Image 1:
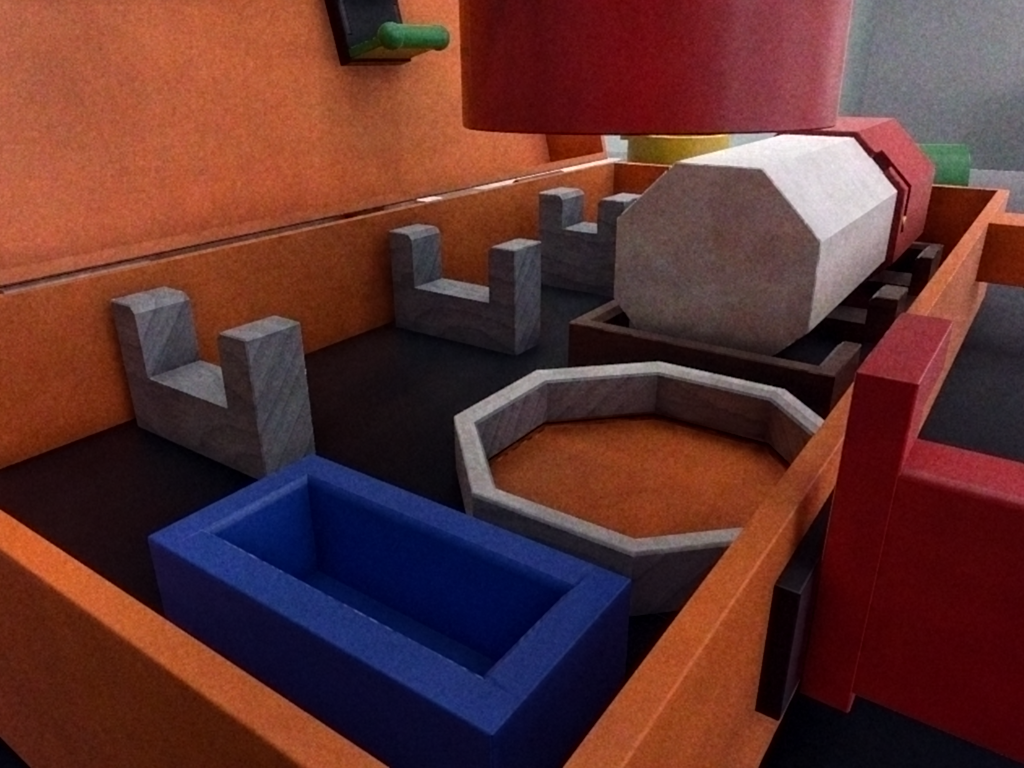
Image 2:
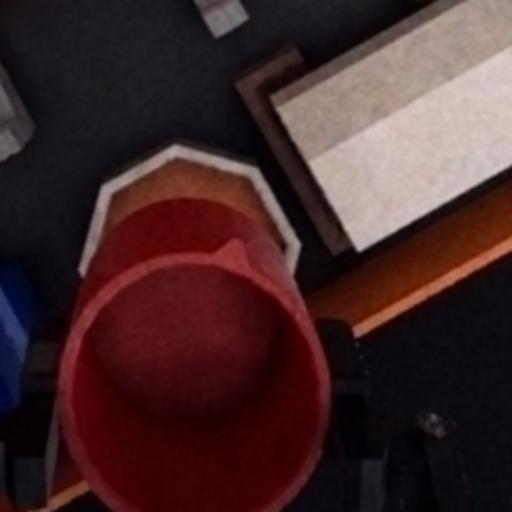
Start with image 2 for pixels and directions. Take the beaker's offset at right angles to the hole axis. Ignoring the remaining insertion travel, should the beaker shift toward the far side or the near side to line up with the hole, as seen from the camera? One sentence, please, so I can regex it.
It should shift toward the far side.
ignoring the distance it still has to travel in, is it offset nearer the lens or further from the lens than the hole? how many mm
nearer the lens, 6.2 mm
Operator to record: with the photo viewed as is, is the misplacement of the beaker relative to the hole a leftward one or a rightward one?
Leftward
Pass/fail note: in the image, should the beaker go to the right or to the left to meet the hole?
To the right
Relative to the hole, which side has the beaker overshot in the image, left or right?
Left
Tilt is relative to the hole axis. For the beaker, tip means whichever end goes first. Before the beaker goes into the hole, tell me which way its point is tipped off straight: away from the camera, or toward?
Away
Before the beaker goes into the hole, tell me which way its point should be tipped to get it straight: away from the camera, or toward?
Toward
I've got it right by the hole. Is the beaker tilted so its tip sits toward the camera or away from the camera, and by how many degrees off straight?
Tip away from the camera, 2°
